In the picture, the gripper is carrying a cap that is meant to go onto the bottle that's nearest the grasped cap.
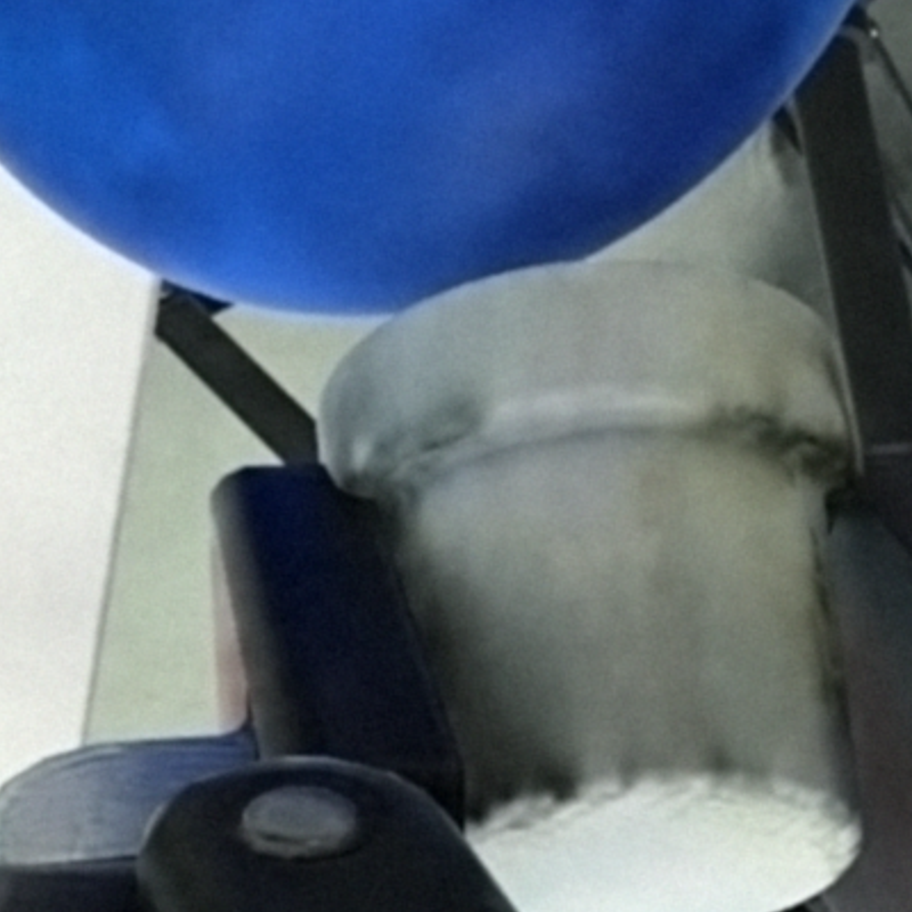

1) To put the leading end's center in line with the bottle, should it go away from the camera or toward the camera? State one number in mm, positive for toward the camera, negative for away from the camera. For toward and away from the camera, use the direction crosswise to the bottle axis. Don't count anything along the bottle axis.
0

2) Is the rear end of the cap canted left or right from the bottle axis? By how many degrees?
Right, 0.3°

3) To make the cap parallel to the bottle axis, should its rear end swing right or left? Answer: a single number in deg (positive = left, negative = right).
0.3

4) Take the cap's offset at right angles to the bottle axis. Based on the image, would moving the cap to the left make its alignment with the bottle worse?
No

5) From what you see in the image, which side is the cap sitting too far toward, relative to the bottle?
The right

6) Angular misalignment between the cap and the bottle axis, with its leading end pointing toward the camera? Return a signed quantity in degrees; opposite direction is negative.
0.7

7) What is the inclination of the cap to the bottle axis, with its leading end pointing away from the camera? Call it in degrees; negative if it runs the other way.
-0.7
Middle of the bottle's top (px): (450, 239)
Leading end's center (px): (575, 391)
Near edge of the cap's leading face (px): (561, 258)
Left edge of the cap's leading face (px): (317, 421)
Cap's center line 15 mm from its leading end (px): (615, 668)
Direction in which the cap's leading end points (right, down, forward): [0.01, -0.84, 0.55]
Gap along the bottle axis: 10 mm
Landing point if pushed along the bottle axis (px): (552, 226)
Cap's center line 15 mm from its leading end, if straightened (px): (613, 667)
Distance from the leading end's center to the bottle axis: 5 mm
